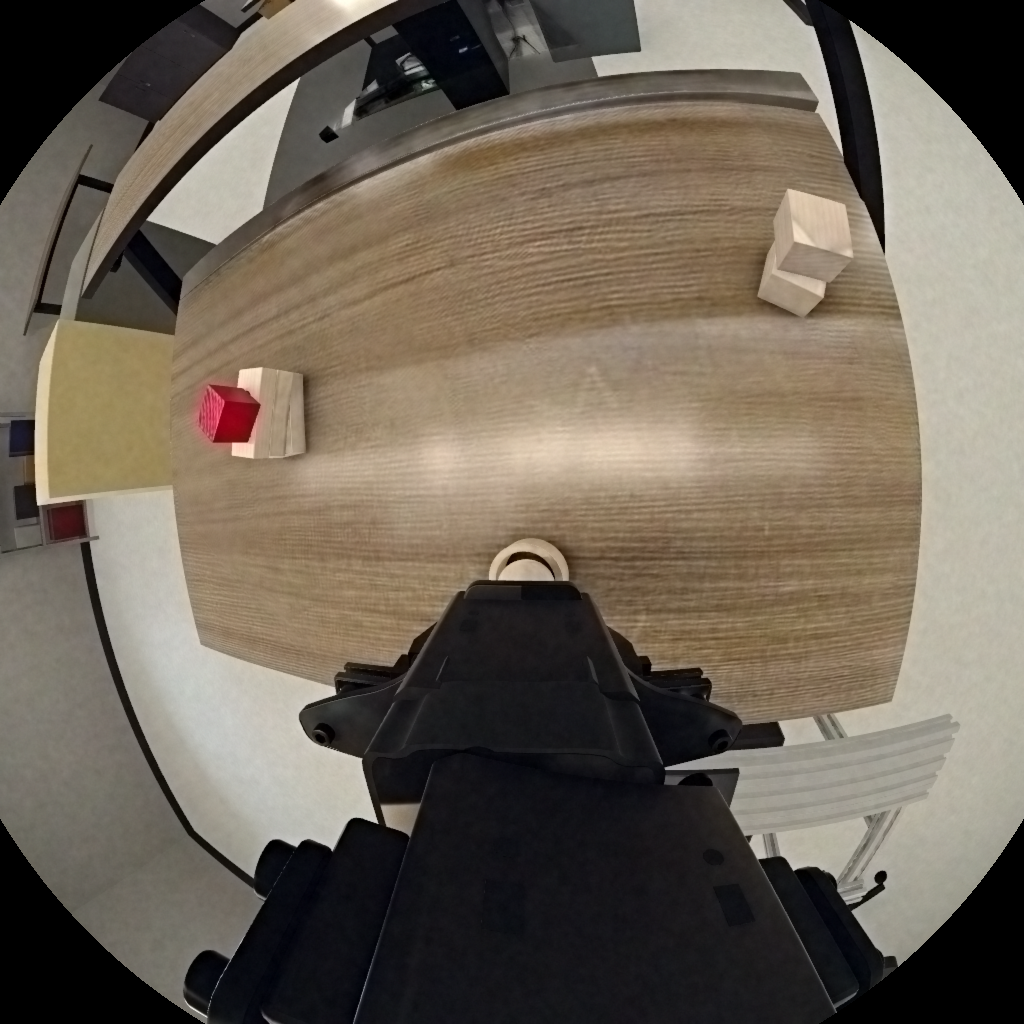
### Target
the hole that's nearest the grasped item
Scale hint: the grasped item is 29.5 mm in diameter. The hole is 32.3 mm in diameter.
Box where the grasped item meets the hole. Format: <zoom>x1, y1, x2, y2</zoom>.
<zoom>470, 510, 610, 650</zoom>
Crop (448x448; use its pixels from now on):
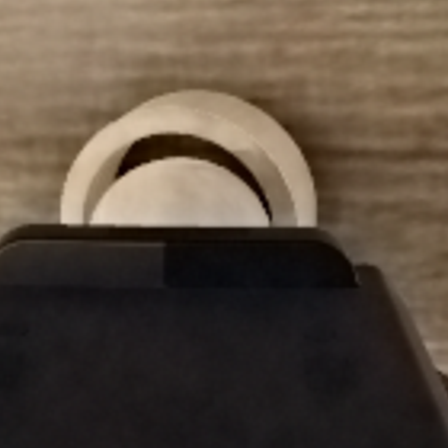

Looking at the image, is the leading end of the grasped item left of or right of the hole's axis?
right

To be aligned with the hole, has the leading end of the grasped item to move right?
no
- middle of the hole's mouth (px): (176, 229)

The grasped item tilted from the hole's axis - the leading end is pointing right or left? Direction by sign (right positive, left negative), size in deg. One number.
-16

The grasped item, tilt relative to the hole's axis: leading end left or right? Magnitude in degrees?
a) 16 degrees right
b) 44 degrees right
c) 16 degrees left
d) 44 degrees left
c
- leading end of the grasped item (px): (179, 247)
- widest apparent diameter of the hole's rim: 196 px
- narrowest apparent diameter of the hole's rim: 180 px
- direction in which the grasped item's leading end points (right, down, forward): [0.04, -0.10, 0.99]

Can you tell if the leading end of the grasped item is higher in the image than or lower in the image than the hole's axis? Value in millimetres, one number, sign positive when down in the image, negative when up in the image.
0.7
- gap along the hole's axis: 7.2 mm
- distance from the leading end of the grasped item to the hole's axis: 2.8 mm
